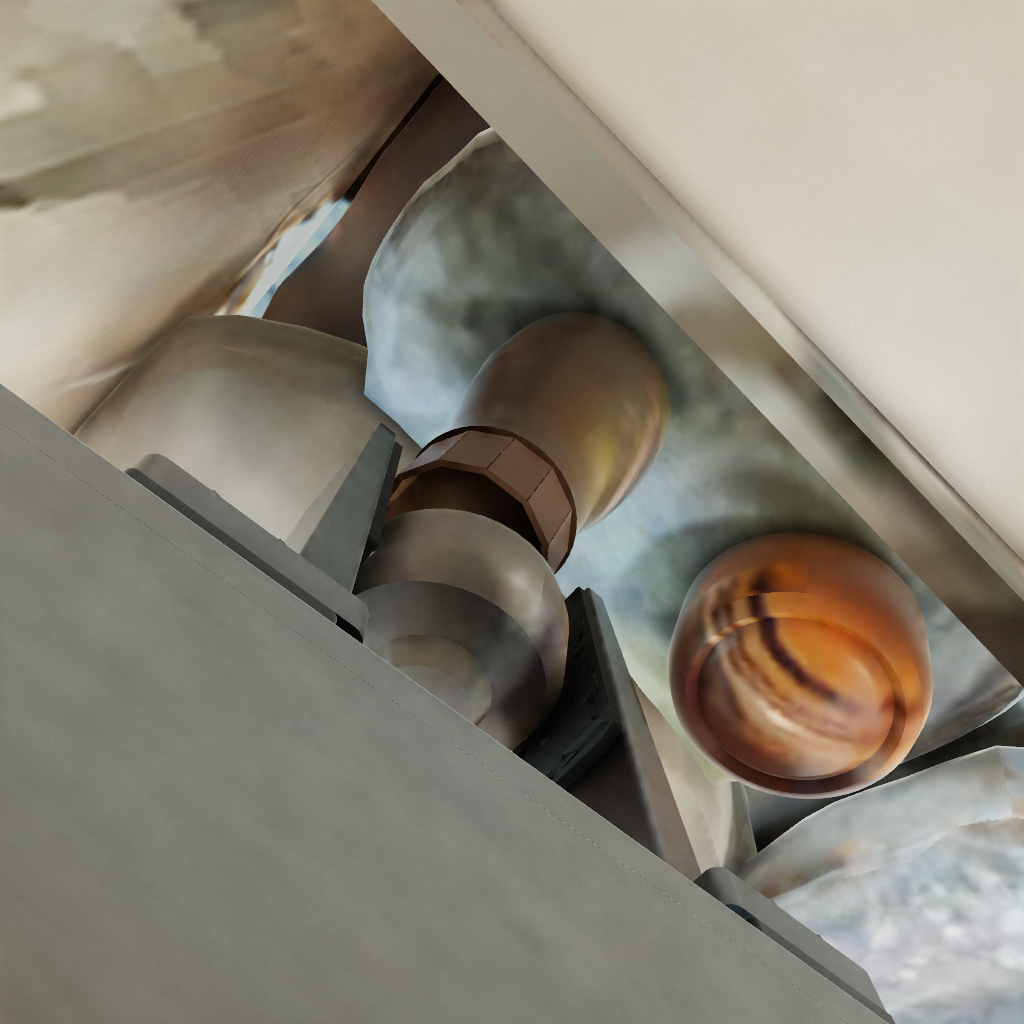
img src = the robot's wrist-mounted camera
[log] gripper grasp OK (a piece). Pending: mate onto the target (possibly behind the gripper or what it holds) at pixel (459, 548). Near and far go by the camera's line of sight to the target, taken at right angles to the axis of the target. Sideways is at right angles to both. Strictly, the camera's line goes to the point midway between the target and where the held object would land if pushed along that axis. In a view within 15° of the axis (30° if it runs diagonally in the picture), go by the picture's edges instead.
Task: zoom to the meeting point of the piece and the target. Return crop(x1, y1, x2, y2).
crop(230, 350, 710, 830)
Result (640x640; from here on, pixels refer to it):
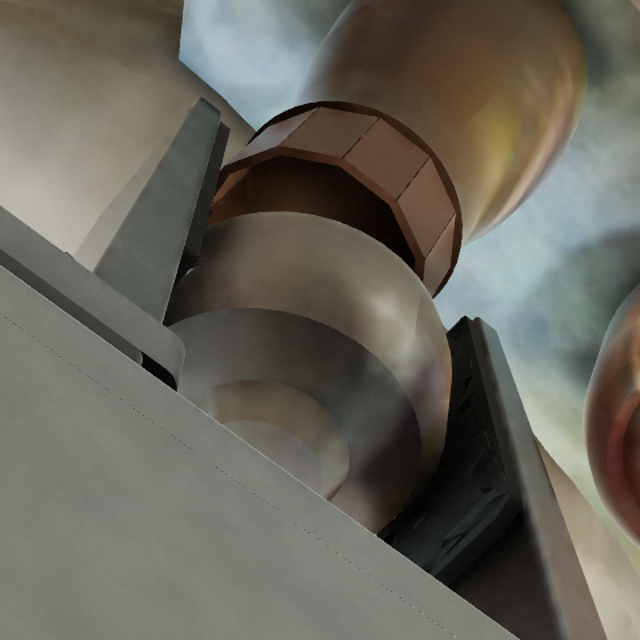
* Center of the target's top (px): [305, 265]
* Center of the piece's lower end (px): [292, 346]
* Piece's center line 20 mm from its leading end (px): [264, 441]
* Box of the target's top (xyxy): [192, 148, 424, 374]
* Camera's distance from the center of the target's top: 19.2 cm
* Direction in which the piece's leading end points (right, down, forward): [0.11, -0.48, 0.87]
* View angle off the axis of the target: 33 degrees
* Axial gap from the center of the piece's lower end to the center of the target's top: 20 mm
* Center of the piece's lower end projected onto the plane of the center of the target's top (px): [342, 280]

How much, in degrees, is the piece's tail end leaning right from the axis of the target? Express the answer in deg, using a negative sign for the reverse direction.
12

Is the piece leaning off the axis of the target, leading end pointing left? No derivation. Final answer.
Yes
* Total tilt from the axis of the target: 12 degrees
